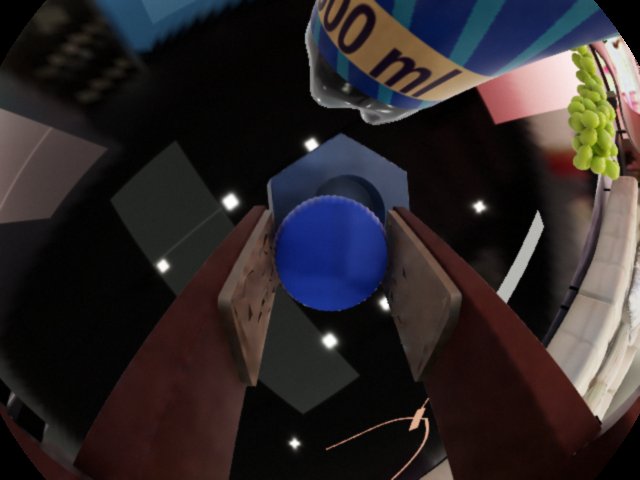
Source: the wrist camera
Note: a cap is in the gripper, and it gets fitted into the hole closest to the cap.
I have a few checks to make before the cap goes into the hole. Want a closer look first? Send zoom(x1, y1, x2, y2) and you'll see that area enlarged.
zoom(220, 150, 450, 380)
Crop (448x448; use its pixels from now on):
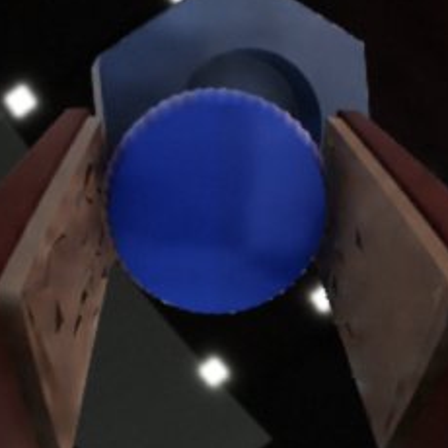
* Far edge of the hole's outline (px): (319, 148)
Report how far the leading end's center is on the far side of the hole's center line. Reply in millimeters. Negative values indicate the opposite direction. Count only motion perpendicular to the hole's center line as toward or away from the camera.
-10
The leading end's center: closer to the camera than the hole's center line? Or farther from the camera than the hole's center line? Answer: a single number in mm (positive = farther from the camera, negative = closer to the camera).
-10
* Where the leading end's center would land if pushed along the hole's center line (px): (186, 173)
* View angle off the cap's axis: 13.2 degrees
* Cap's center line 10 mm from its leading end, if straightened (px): (233, 197)
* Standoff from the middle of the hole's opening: 17 mm
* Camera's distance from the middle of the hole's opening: 9.5 cm
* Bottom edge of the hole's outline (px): (231, 205)
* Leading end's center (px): (212, 186)
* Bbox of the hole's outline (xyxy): [173, 47, 321, 206]
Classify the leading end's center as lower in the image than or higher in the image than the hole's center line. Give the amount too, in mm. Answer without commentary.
11 mm lower
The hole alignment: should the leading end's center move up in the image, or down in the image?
Up
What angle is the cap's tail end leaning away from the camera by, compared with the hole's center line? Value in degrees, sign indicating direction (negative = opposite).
-11.8
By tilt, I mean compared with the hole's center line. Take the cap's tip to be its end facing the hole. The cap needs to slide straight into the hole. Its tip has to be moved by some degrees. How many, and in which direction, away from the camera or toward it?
11.8 degrees, toward the camera.
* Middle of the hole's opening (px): (251, 128)
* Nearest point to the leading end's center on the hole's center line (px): (289, 132)
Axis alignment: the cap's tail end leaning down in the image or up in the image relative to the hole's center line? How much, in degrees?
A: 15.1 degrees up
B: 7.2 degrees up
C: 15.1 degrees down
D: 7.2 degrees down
D
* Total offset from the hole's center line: 15 mm
